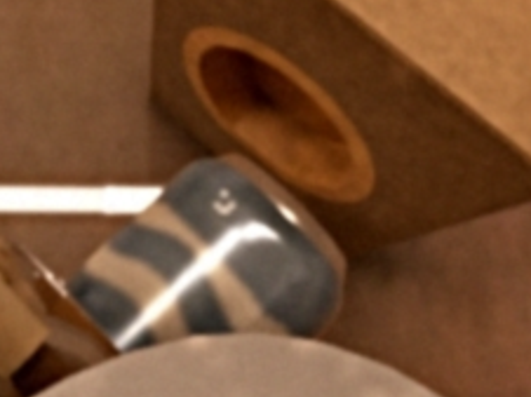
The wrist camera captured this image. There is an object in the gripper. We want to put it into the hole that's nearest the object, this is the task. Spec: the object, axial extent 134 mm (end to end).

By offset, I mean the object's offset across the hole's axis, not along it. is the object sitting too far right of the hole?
yes
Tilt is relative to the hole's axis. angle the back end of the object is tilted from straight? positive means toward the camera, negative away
-9°
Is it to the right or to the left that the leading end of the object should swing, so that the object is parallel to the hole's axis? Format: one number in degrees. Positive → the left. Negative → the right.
4
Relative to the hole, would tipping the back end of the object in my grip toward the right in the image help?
Yes
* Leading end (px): (286, 210)
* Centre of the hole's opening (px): (271, 120)
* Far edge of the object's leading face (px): (276, 216)
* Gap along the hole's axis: 17 mm
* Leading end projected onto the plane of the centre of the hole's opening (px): (322, 164)
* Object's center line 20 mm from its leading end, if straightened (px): (237, 271)
